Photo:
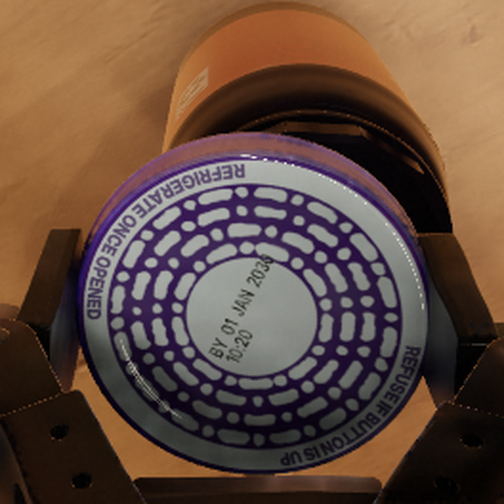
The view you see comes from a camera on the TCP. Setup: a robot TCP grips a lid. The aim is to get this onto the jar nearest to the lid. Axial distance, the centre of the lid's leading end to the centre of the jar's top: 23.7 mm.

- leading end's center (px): (250, 297)
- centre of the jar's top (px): (312, 261)
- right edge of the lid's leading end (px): (429, 281)
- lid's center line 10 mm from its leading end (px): (251, 322)
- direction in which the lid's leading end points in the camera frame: [0.13, -0.25, 0.96]
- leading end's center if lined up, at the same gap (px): (323, 314)
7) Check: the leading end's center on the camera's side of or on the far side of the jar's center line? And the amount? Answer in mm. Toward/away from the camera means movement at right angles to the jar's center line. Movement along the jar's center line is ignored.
camera's side, 5.0 mm
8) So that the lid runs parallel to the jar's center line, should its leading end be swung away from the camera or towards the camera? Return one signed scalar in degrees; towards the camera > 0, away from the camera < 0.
1.0
